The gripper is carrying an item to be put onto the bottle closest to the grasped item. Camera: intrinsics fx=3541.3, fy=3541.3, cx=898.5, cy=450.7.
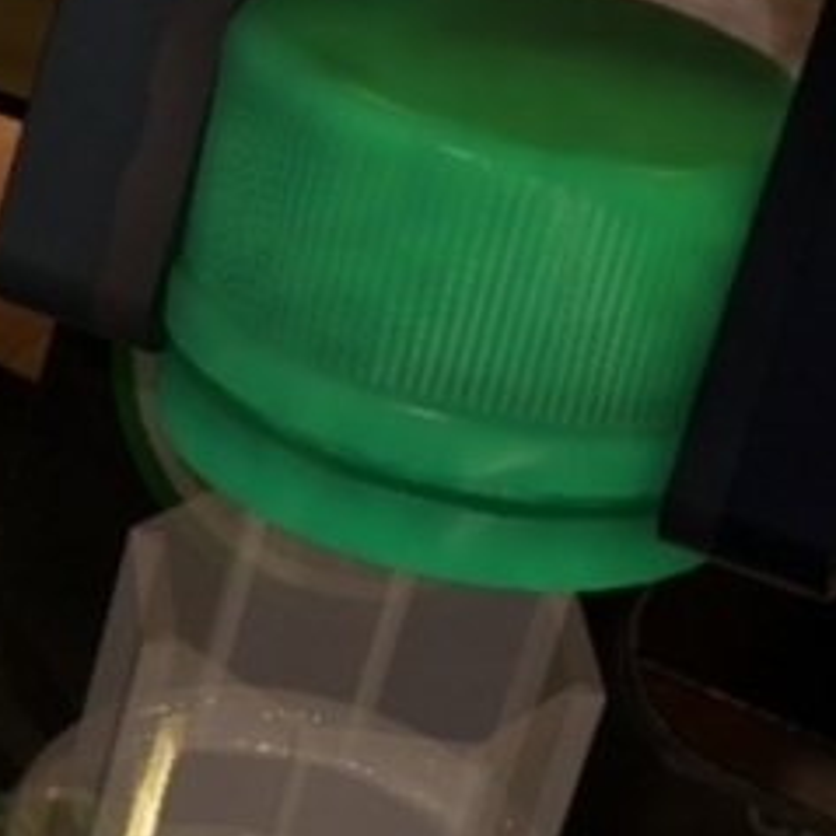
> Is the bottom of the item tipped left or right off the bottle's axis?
right

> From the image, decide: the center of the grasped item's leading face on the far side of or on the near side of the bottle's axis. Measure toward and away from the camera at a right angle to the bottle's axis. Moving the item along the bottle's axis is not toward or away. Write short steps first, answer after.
Bottom at [452, 451], bottle at [369, 612]
Gap along the axis ≈ 6.4 mm
Pushed straight on, it lands at [414, 573]
Its miss has a component of 50.7 px to the far side
Scale that way ≈ 12.75 px/mm
Offset = 50.7 / 12.75 = 4.0 mm
Answer: far side

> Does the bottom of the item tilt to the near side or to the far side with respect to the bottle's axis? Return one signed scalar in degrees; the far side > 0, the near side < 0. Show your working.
Bottom at [452, 451]
10 mm back along its center line: [501, 235]
If it were straight, that would be at [513, 249]
The difference has a component of 11.9 px to the far side
At about 11.01 px/mm, that's 11.9 / 11.01 = 1.1 mm
Its back end leans asin(1.1 / 10) = 6° that way, so its bottom points to the near side
Answer: -6

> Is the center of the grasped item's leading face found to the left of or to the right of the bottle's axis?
right
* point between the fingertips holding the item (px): [464, 426]
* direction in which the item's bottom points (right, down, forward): [-0.25, 0.89, 0.38]
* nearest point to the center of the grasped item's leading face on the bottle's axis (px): [406, 488]
